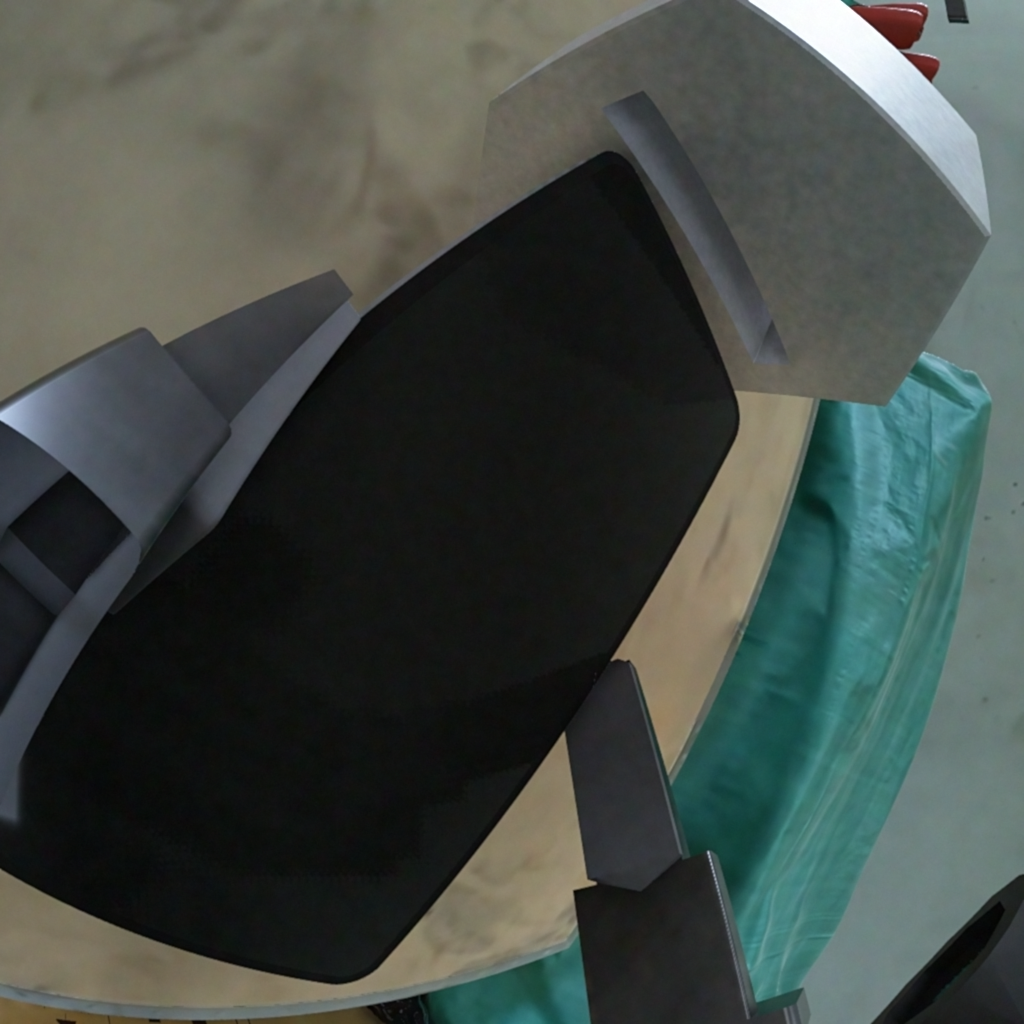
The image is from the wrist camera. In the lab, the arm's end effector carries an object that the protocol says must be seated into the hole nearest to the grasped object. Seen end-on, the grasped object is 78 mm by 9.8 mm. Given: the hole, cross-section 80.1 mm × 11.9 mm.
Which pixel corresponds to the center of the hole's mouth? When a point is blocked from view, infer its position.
(714, 246)
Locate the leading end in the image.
(678, 295)
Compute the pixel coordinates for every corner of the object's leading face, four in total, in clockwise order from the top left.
(594, 169), (627, 155), (741, 410), (711, 411)
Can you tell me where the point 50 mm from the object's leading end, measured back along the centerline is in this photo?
(573, 429)
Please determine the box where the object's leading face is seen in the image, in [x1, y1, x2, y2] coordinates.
[594, 155, 741, 411]
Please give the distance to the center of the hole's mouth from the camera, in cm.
12.6 cm
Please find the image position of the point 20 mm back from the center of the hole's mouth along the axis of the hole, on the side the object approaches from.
(684, 302)
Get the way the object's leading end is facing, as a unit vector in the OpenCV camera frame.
[0.57, -0.73, 0.38]
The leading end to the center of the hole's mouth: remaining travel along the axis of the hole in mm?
9.0 mm
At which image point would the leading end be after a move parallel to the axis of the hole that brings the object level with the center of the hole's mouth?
(691, 272)
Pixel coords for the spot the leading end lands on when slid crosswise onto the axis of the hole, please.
(702, 270)
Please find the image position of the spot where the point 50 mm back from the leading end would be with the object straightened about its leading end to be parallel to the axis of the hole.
(582, 465)
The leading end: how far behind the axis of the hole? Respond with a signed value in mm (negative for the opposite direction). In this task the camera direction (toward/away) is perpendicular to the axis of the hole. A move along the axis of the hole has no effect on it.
12.2
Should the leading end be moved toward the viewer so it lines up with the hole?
yes
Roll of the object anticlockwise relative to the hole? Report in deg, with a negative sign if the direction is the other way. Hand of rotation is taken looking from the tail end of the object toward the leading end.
1
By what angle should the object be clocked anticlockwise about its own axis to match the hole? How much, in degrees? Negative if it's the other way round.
-1
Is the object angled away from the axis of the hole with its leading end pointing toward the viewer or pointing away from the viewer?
away
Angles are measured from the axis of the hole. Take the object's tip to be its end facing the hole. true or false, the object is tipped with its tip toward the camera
false
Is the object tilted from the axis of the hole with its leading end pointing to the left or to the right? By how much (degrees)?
right, 5 deg
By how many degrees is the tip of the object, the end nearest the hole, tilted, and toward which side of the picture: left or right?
5° to the right
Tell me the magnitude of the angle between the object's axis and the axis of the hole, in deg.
14 deg
